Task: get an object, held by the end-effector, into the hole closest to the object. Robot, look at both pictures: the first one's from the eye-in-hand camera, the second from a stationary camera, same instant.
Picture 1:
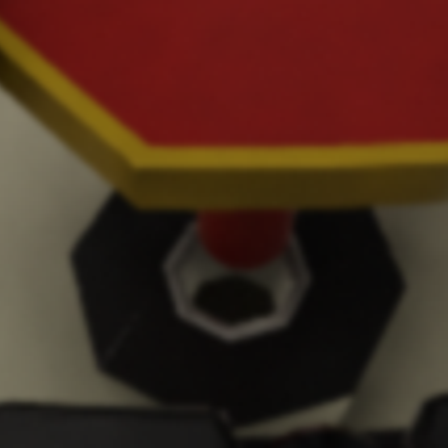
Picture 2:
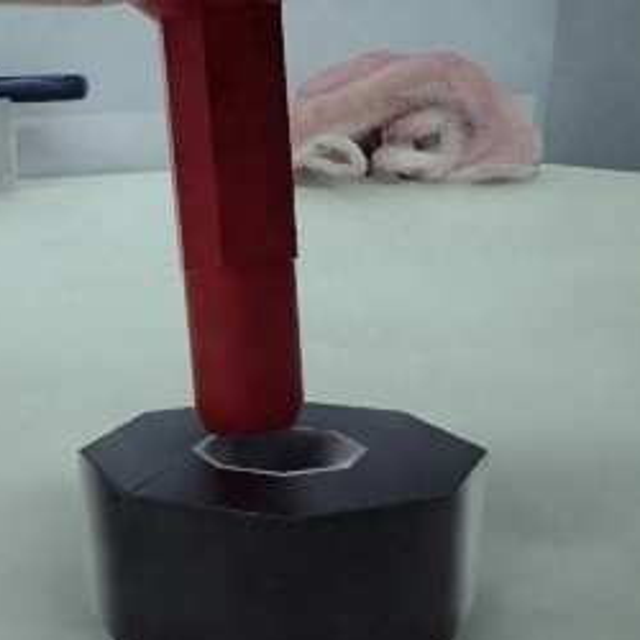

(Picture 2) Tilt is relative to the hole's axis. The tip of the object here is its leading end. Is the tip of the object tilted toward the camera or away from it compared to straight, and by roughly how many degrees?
Toward the camera, 5°

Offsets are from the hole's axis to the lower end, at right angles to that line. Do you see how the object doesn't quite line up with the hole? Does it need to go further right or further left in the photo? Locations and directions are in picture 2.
It needs to go further right.

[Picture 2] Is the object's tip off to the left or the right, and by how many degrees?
The right, 6°

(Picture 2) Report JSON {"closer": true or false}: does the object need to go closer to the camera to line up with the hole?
{"closer": true}
